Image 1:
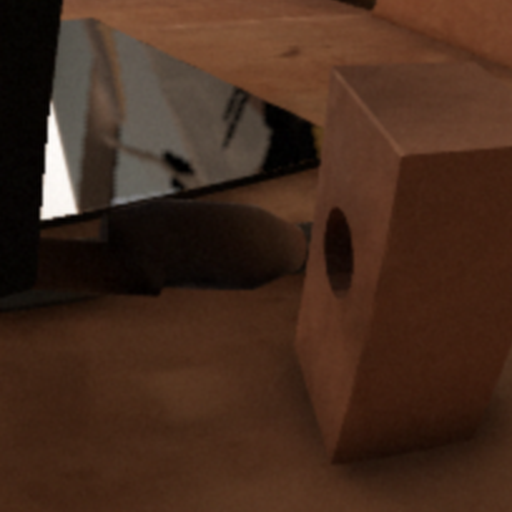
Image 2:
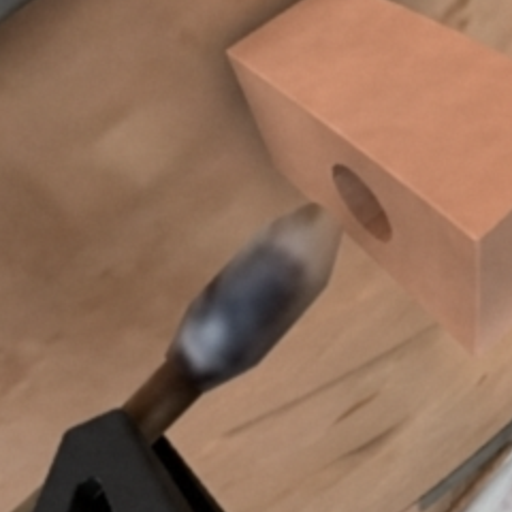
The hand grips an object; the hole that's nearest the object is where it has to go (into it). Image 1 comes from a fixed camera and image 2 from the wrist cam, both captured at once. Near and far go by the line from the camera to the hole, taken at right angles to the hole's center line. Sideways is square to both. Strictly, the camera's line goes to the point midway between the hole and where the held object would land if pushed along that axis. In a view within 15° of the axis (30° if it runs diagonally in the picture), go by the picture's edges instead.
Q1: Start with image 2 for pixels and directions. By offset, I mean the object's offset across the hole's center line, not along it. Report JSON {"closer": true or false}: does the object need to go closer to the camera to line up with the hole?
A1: {"closer": false}
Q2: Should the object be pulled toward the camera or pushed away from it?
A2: pushed
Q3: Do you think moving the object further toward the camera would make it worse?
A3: Yes
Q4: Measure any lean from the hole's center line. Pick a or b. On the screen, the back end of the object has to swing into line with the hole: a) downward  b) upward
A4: b
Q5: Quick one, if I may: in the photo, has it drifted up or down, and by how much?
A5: Up, 2.2 mm
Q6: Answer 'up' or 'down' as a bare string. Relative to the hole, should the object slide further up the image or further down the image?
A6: down
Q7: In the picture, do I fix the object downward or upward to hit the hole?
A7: Fix it downward in the picture.
